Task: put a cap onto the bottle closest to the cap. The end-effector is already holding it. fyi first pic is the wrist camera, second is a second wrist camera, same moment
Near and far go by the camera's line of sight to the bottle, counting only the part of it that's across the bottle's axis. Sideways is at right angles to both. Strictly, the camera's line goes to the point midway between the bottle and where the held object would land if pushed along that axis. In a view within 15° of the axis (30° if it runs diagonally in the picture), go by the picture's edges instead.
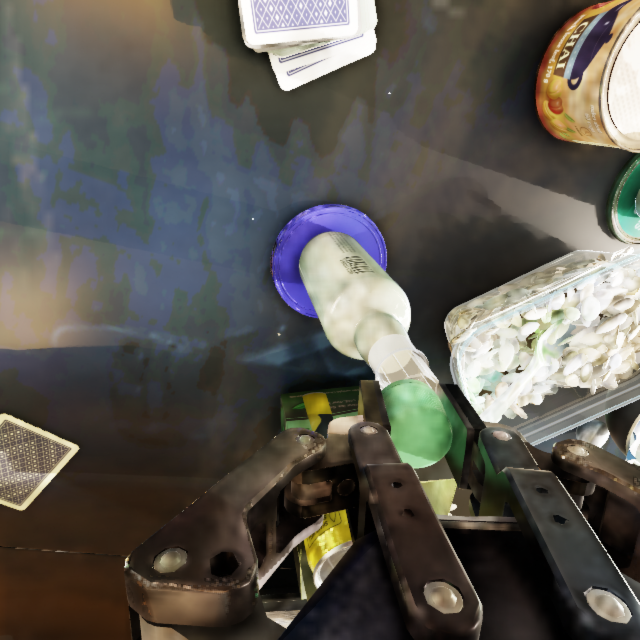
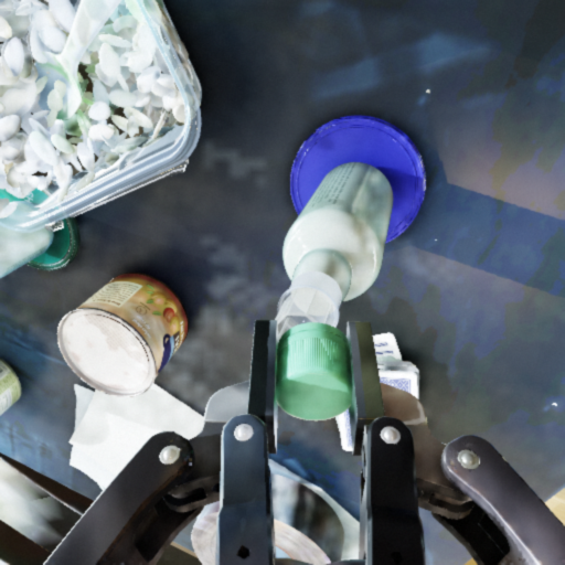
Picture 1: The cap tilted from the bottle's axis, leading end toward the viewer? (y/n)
No
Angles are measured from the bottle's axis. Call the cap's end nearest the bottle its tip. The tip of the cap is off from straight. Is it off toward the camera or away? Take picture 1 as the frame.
away
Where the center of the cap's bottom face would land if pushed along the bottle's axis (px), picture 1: [399, 396]
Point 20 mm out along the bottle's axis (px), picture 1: [437, 426]
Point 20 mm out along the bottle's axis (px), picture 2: [284, 370]
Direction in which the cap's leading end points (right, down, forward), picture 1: [0.03, -0.31, 0.95]
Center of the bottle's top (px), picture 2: [298, 335]
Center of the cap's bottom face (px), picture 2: [313, 348]
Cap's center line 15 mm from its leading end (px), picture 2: [314, 382]
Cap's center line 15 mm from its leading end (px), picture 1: [413, 429]
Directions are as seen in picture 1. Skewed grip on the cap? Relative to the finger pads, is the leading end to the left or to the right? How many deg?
0.1 degrees right
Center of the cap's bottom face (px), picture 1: [406, 407]
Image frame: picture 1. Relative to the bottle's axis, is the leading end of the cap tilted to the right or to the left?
Right
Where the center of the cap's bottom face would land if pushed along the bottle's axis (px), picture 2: [317, 336]
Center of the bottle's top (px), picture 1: [416, 393]
